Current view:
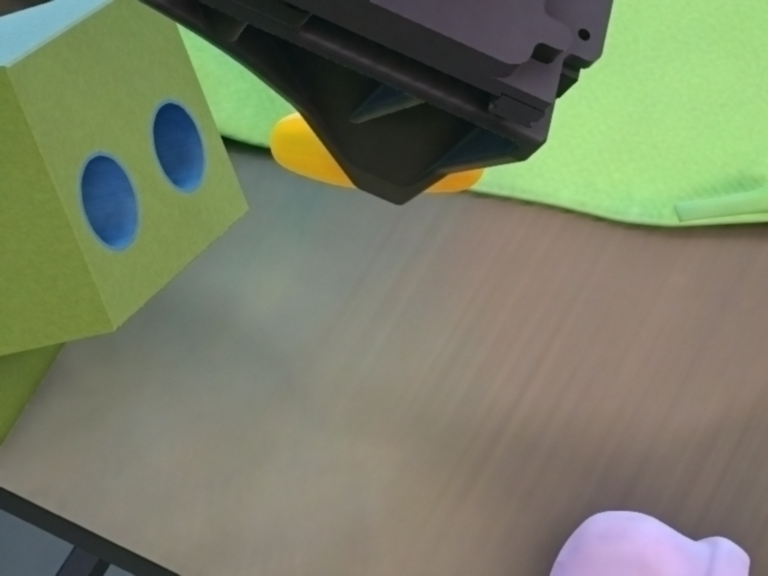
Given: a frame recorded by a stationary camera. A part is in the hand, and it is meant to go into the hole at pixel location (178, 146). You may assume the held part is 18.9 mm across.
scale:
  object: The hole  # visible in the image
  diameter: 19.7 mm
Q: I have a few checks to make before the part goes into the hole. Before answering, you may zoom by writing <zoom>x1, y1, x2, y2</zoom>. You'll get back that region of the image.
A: <zoom>40, 20, 330, 310</zoom>
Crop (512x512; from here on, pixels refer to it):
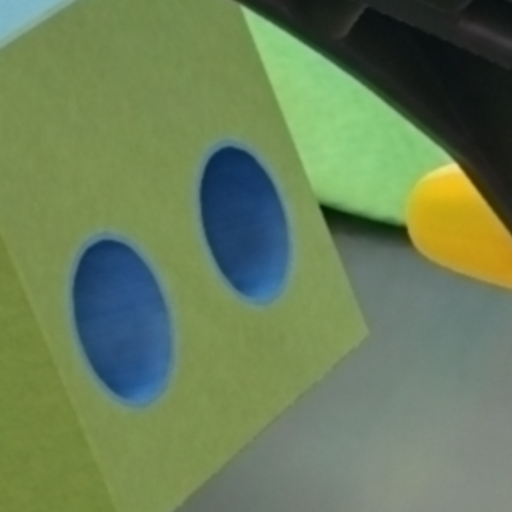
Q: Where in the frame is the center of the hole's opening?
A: (245, 222)
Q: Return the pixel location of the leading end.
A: (411, 213)
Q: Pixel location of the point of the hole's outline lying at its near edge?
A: (204, 232)
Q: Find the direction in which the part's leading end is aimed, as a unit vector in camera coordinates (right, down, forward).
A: [-0.93, -0.08, 0.35]
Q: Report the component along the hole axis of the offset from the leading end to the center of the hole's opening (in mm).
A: 17.3 mm
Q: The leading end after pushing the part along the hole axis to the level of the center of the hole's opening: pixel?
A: (298, 242)
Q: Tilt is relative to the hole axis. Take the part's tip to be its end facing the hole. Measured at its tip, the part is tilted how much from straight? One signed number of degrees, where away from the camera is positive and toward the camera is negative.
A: -4°
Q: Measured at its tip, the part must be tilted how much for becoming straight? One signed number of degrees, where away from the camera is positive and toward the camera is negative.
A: +4°
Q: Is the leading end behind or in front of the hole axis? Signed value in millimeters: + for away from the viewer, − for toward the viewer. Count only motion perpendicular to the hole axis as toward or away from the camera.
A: 11.6
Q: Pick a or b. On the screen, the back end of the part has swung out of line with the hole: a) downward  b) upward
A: a
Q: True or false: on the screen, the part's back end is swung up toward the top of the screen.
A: False
